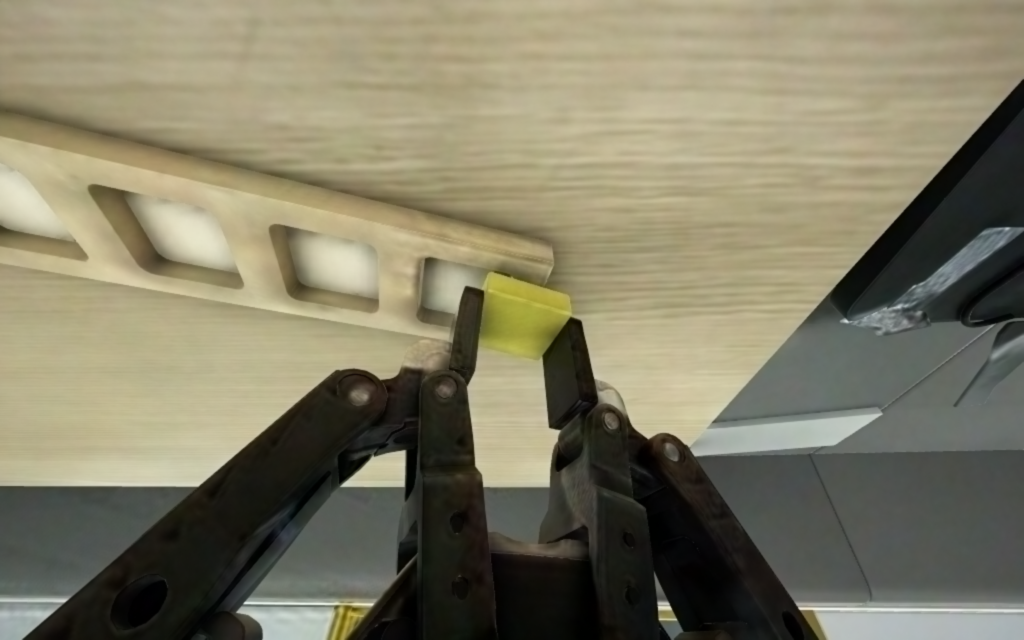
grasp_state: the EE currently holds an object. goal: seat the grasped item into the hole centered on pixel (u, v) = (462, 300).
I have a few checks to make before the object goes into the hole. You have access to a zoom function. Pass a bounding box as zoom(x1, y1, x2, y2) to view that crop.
zoom(260, 130, 670, 540)
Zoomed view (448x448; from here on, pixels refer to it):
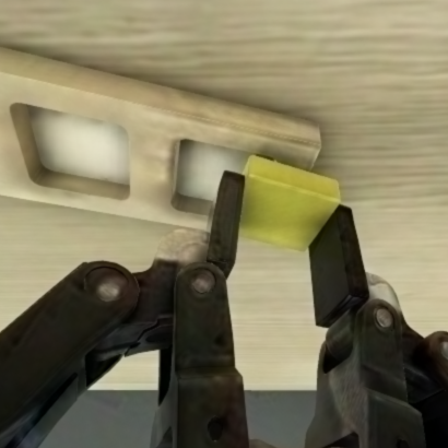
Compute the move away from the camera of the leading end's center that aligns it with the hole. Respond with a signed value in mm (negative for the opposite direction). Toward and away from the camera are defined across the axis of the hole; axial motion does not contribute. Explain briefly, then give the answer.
Leading end at (279, 196), hole at (221, 186)
Gap along the axis ≈ 5.8 mm
Pushed straight in, it lands at (279, 185)
Its miss has a component of 5.7 px toward the camera
Scale that way ≈ 1.99 px/mm
Offset = 5.7 / 1.99 = 2.9 mm
Final answer: 2.9
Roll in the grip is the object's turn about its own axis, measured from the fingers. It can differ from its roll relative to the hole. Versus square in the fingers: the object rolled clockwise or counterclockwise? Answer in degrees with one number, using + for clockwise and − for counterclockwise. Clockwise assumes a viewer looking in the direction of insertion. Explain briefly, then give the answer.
Across its leading end, its midline runs from (237, 184) to (319, 207)
Square in the fingers, that would run from (237, 184) to (319, 207)
So it's rolled about 0°
Final answer: 0
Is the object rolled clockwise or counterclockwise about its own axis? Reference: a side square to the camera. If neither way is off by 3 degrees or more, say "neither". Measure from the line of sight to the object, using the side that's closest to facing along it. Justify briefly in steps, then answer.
Across its leading end, its midline runs from (237, 184) to (319, 207)
Square to the camera, that would run from (235, 196) to (324, 196)
So it's rolled about 22° clockwise
Final answer: Clockwise
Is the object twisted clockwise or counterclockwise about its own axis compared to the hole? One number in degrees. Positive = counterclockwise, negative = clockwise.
-6
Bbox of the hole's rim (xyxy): [170, 136, 280, 225]
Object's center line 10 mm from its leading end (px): (279, 216)
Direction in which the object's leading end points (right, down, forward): [0.01, -0.72, 0.70]
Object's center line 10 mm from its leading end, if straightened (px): (279, 216)
